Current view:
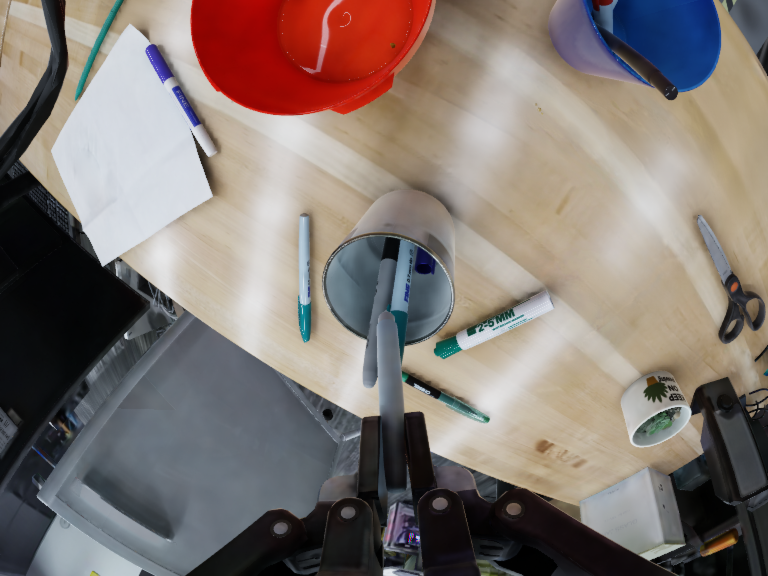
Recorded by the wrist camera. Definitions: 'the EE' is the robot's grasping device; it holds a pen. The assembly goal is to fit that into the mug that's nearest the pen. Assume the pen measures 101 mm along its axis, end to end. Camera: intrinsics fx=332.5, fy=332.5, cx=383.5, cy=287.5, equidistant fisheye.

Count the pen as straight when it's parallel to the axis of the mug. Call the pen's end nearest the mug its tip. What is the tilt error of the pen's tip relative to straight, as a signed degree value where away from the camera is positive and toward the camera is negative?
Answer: +5°
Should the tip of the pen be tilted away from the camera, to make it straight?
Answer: No
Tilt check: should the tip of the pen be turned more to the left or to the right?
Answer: right
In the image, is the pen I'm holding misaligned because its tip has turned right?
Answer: No
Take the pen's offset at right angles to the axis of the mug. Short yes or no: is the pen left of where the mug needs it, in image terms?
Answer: No
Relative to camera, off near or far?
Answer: Far
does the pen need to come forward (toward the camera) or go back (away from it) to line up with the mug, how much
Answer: forward, 5 mm
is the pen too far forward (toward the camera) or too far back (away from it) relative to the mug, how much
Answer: too far back, 5 mm
